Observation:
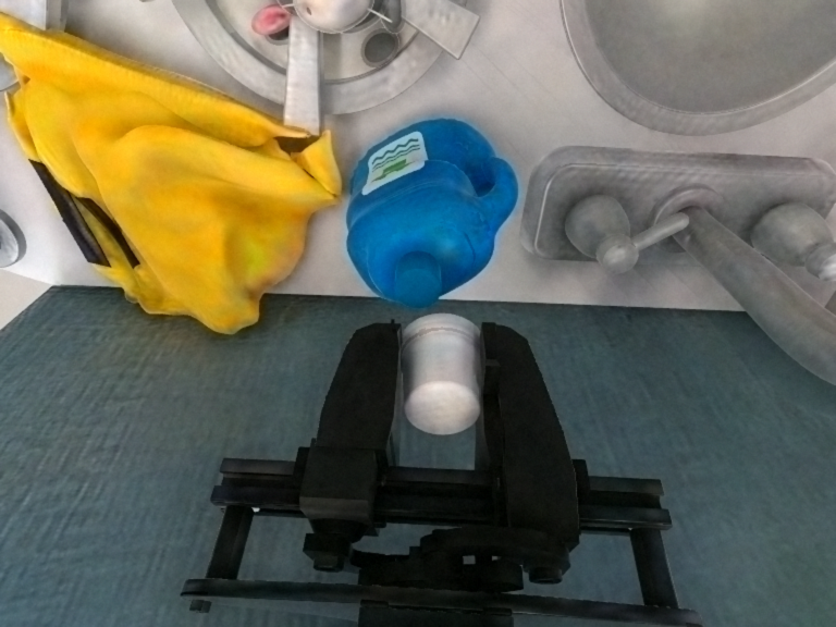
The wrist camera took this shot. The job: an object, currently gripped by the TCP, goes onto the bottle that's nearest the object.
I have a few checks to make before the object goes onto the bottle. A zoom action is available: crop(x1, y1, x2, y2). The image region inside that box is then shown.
crop(310, 220, 510, 420)
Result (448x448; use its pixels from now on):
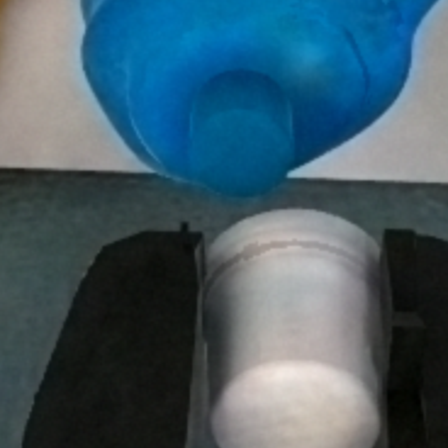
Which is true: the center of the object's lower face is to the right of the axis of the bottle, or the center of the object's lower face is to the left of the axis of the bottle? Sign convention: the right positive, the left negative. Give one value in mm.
6.7
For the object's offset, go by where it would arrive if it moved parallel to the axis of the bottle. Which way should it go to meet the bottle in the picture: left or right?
Left
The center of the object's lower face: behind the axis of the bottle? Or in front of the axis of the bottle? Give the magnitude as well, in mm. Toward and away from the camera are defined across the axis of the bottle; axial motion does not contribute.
behind, 4.1 mm
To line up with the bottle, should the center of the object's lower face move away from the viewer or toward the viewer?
toward
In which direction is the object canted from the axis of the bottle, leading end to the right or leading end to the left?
right
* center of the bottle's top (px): [241, 156]
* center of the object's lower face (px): [293, 285]
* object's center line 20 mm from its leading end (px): [295, 400]
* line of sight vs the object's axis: 39.8 degrees
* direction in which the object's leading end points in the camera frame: [0.03, -0.58, 0.81]
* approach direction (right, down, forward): [0.00, -0.58, 0.82]
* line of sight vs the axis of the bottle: 32.5 degrees
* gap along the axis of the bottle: 24.6 mm
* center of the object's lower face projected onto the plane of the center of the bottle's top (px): [287, 178]
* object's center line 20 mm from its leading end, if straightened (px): [300, 399]
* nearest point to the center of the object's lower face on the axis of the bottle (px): [240, 261]
